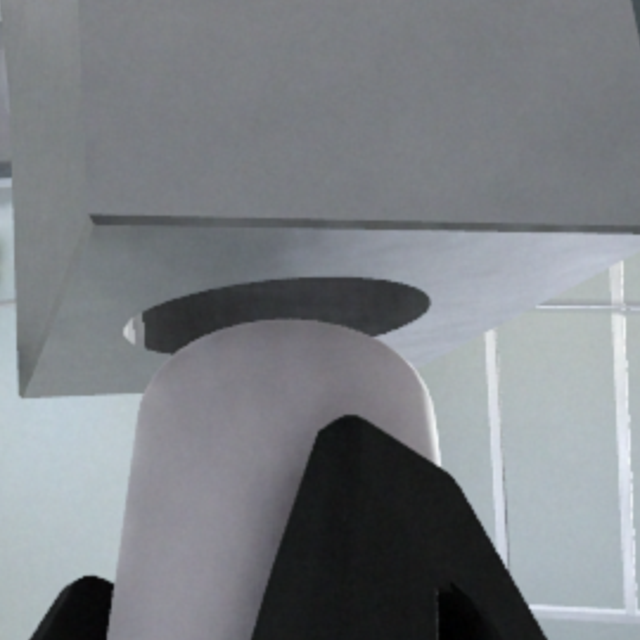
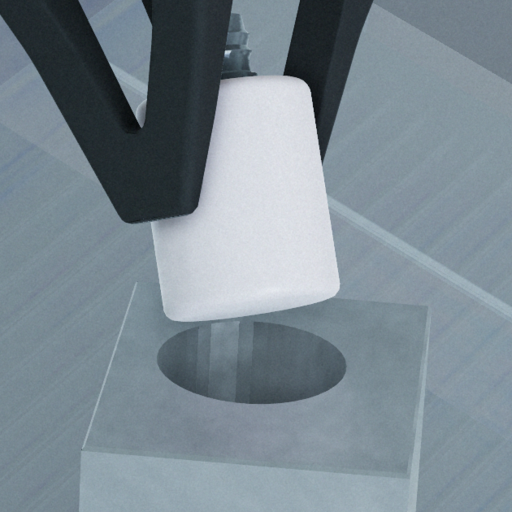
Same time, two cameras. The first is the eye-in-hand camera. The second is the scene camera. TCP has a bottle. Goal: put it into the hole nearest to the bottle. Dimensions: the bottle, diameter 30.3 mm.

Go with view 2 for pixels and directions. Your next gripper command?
Swing the bottle's rear end 12° right and 30° to the near side, pivoting on its leading end. Then slide it straight in.
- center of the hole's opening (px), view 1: [279, 322]
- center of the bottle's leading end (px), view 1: [287, 414]
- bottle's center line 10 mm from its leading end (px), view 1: [287, 493]
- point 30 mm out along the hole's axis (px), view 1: [308, 614]
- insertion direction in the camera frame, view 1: [-0.11, -0.96, 0.27]
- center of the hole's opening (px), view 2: [251, 361]
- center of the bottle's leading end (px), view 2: [253, 308]
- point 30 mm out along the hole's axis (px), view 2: [260, 201]
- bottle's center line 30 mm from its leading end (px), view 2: [227, 136]
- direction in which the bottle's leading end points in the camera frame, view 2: [0.15, 0.98, -0.11]
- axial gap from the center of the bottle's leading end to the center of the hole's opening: 10 mm
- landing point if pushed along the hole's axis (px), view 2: [250, 361]
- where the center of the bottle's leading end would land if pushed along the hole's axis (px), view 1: [277, 321]
